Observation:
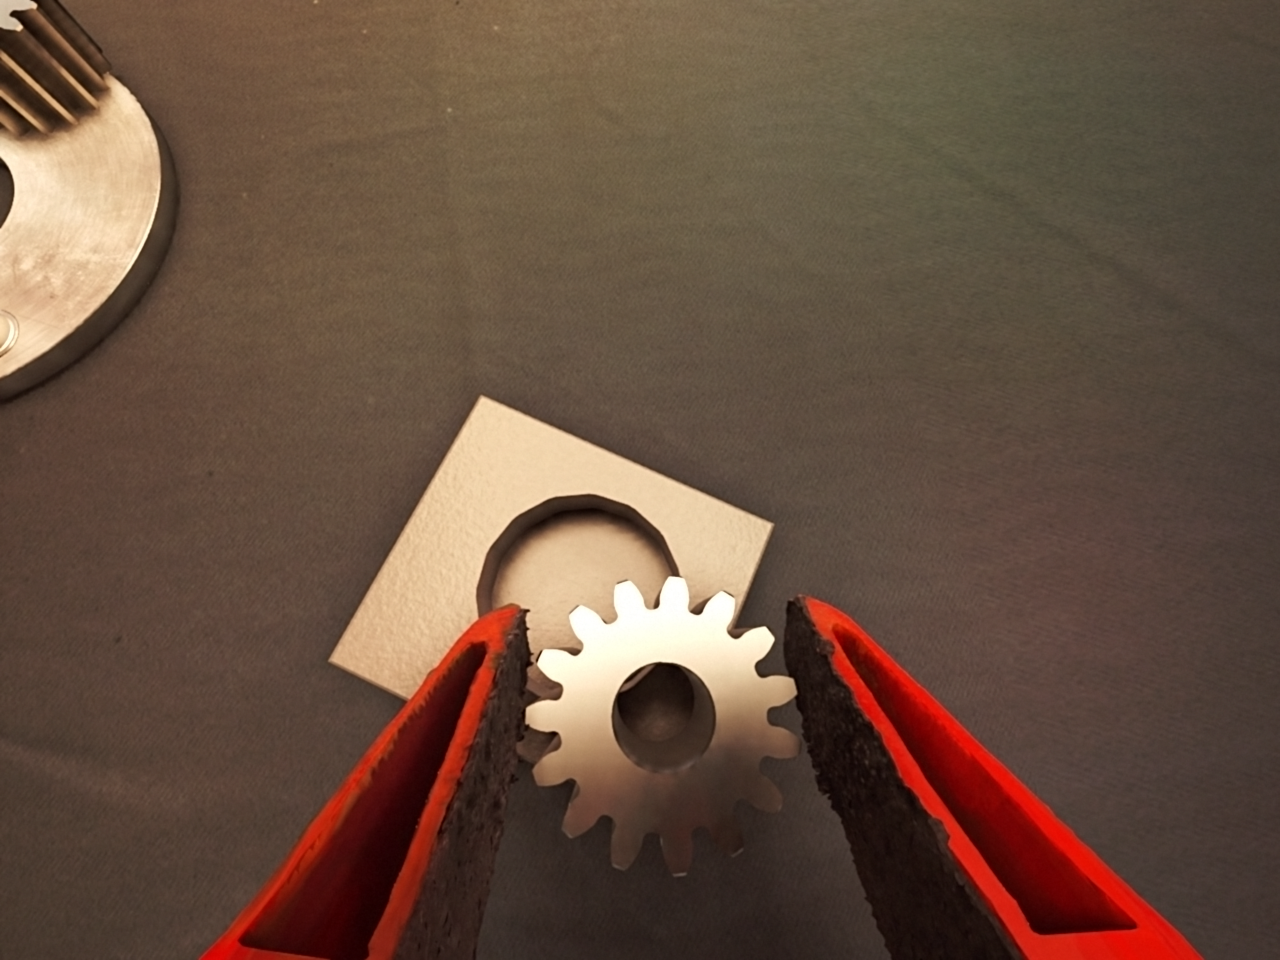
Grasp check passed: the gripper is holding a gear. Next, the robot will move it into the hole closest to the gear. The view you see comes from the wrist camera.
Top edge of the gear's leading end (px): [654, 587]
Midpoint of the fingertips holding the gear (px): [657, 649]
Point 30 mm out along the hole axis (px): [565, 580]
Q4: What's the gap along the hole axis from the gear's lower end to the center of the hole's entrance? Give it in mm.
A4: Hard to tell from nearly end-on: probably 0 to 12 mm. A look from the side would settle it.
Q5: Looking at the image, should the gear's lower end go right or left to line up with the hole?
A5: Left
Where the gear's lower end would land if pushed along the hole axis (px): [653, 694]
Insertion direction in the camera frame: [-0.03, 0.26, 0.96]
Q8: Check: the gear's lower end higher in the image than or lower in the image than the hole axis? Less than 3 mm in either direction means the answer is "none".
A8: Lower
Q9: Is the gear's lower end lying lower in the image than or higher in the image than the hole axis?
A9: Lower
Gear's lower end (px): [655, 698]
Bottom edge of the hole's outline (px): [576, 703]
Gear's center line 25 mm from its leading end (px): [663, 715]
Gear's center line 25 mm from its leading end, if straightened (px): [664, 716]
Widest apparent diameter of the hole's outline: 210 px
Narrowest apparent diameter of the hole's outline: 202 px
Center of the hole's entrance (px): [579, 593]
